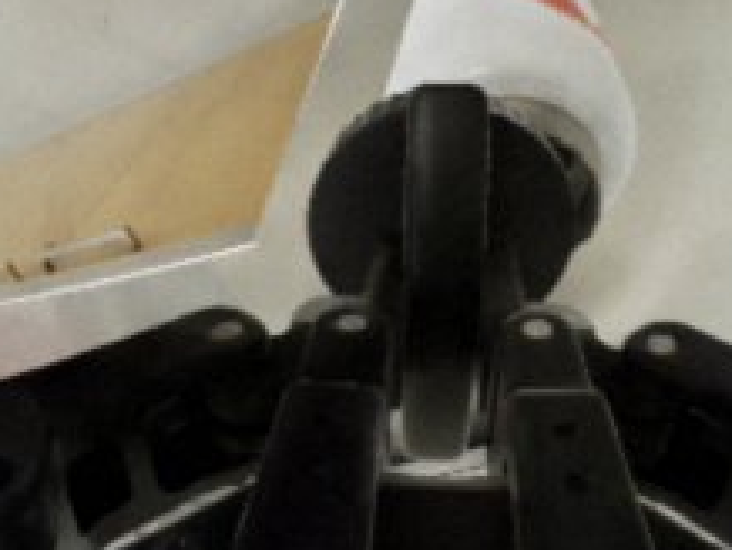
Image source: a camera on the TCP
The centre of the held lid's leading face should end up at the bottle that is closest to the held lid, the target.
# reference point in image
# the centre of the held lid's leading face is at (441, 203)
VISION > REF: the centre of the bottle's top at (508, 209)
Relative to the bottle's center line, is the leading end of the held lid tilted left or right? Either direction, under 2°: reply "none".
Left
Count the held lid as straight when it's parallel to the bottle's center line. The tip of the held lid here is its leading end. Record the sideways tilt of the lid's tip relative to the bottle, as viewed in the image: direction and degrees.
Left, 4°
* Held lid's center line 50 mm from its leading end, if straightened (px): (425, 335)
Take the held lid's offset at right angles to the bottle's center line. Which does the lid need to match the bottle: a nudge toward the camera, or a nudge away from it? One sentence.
It needs a nudge away from the camera.
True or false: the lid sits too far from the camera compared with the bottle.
False
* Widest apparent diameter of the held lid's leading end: 246 px
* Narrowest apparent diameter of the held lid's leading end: 223 px
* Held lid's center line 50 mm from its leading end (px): (442, 290)
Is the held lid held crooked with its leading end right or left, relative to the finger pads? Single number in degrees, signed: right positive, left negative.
-1
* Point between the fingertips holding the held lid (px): (441, 272)
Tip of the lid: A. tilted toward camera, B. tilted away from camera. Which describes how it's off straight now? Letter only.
B
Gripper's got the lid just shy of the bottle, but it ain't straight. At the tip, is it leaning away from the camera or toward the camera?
Away
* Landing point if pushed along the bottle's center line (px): (443, 183)
